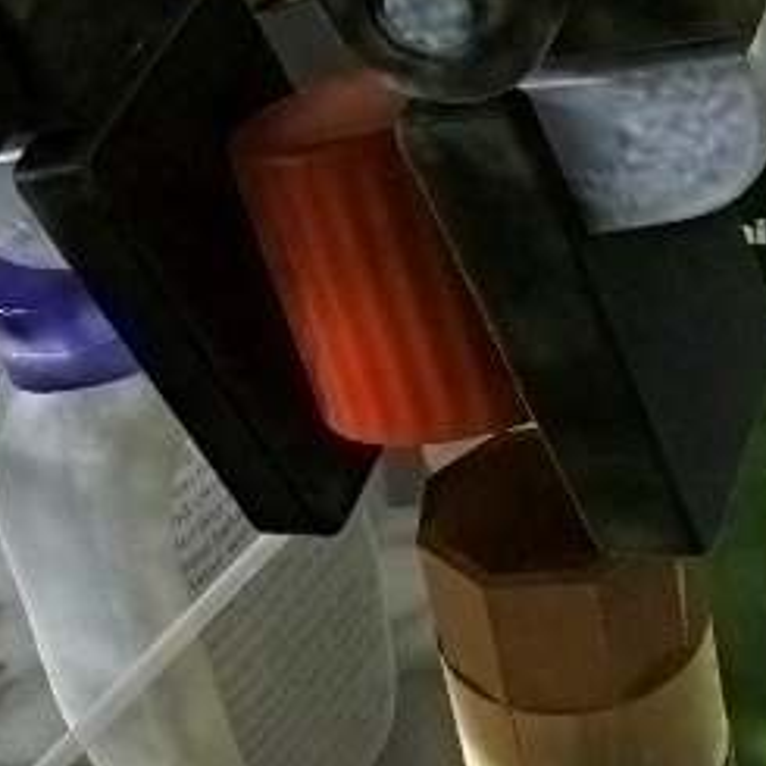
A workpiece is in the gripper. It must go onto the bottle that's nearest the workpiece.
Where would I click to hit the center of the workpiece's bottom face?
(475, 373)
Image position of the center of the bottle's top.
(543, 501)
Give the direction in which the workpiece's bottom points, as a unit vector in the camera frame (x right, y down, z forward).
[0.29, 0.90, 0.32]
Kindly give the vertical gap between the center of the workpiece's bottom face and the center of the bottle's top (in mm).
9.3 mm
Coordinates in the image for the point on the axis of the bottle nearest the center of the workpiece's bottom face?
(524, 396)
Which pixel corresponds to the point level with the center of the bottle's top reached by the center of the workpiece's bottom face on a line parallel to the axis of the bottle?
(496, 476)
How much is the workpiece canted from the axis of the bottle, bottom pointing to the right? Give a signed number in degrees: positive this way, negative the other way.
4
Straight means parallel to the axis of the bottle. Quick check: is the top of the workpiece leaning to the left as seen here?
Yes.
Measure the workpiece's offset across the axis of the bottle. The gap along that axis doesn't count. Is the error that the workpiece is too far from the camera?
Yes
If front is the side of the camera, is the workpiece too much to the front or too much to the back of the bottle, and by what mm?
Too much to the back, 3.9 mm.
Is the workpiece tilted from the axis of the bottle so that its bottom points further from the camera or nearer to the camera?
Nearer
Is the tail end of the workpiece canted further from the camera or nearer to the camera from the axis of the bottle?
Further
